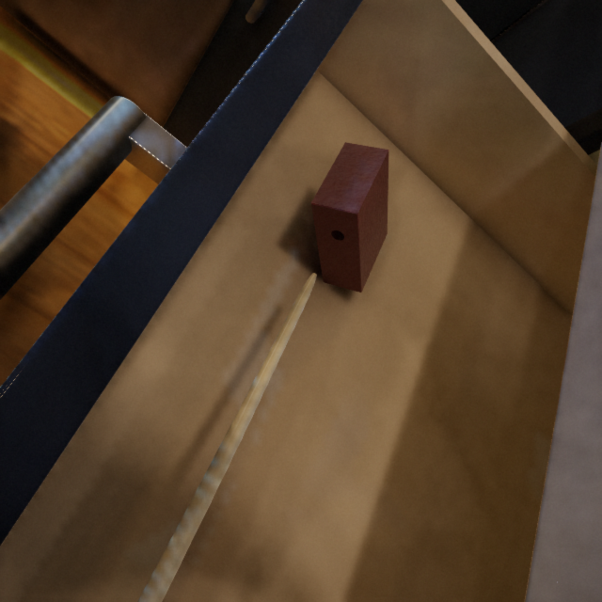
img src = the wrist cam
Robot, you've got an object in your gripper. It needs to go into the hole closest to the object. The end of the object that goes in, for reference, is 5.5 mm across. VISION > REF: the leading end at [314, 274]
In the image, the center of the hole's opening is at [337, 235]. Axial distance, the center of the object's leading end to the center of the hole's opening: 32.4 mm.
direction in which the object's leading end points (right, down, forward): [0.32, -0.63, 0.70]
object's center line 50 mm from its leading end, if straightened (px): [275, 352]
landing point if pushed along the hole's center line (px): [337, 230]

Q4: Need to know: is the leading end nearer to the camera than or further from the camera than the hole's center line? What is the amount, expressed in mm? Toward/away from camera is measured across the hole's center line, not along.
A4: nearer, 3.8 mm

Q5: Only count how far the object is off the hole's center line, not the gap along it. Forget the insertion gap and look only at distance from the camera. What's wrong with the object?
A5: Too close to the camera.

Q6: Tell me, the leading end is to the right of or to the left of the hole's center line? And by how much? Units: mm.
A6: left, 1.7 mm

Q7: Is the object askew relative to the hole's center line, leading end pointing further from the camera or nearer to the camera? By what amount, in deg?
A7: further, 16.1°
